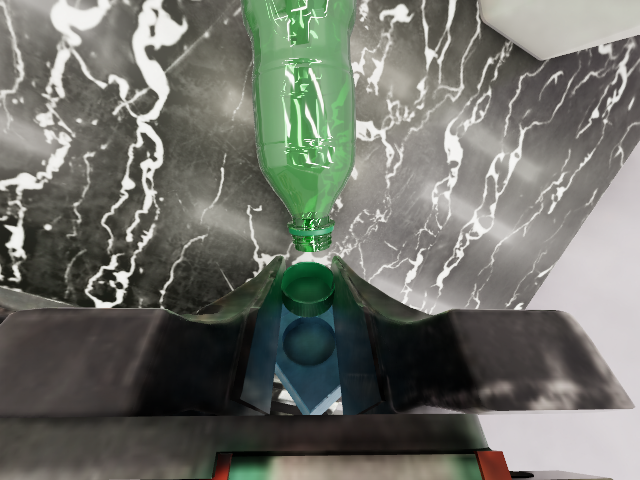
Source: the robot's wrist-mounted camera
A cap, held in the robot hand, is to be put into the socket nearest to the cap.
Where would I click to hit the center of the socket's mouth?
(309, 339)
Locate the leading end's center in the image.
(308, 296)
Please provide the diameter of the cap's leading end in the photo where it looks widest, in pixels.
52 px
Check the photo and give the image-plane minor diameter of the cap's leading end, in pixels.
42 px
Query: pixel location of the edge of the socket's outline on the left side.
(281, 339)
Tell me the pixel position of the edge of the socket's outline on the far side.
(309, 316)
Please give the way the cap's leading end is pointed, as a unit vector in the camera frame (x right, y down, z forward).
[-0.04, 0.78, 0.63]
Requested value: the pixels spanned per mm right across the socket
1.6
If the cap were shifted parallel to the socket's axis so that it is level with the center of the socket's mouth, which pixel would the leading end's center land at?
(308, 331)
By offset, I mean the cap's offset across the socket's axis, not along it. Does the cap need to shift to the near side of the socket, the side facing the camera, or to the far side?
near
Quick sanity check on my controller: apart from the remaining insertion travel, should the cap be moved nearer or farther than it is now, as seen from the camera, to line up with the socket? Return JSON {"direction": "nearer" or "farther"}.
{"direction": "nearer"}
